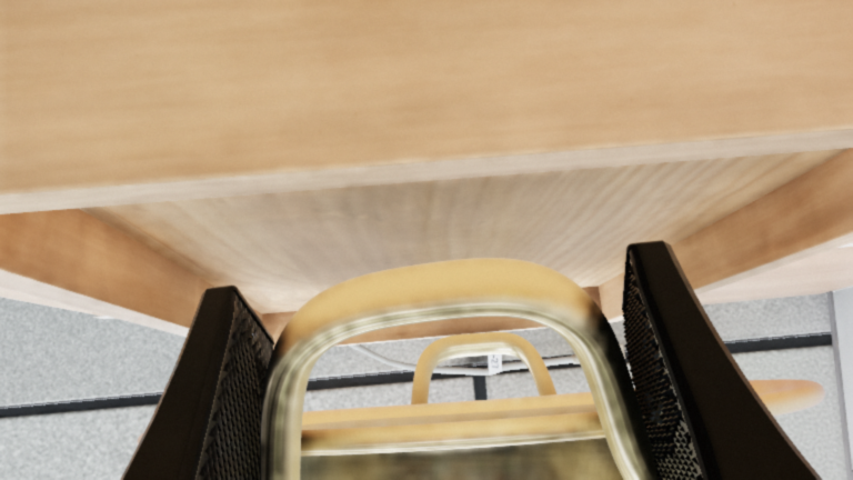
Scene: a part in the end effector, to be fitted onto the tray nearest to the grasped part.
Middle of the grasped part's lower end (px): (464, 313)
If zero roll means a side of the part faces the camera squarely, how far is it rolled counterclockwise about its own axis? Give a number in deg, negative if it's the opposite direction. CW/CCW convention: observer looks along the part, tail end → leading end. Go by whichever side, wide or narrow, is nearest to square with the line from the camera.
2.0
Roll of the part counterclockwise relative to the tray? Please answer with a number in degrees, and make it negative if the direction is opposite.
6.9
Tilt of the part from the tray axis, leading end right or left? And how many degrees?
0.6° right
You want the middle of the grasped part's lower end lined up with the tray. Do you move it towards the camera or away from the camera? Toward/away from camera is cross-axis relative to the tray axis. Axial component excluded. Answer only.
Towards
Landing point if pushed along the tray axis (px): (463, 305)
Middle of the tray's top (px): (457, 302)
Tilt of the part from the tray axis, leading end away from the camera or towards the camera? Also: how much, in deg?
0.7° towards
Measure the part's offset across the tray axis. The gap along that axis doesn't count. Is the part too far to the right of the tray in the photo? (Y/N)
Y
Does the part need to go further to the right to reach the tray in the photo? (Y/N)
N
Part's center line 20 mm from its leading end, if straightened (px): (471, 387)
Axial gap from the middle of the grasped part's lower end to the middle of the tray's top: 2.2 mm
